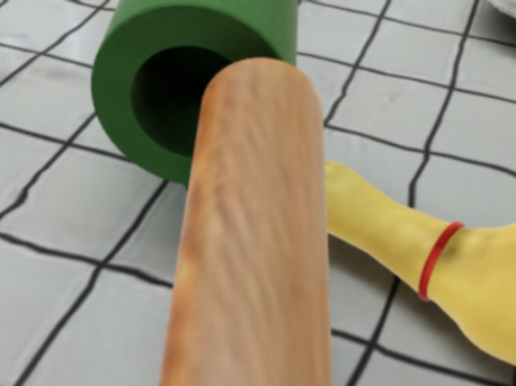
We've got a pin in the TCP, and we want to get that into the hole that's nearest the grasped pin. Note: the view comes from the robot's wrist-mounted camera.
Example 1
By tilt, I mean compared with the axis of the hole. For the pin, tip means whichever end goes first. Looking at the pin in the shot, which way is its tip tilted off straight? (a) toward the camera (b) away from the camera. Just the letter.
a
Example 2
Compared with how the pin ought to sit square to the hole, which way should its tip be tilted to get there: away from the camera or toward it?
Away from the camera
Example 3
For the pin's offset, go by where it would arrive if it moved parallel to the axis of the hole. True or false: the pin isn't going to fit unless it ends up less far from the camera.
False
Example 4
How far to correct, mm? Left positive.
15.4 mm
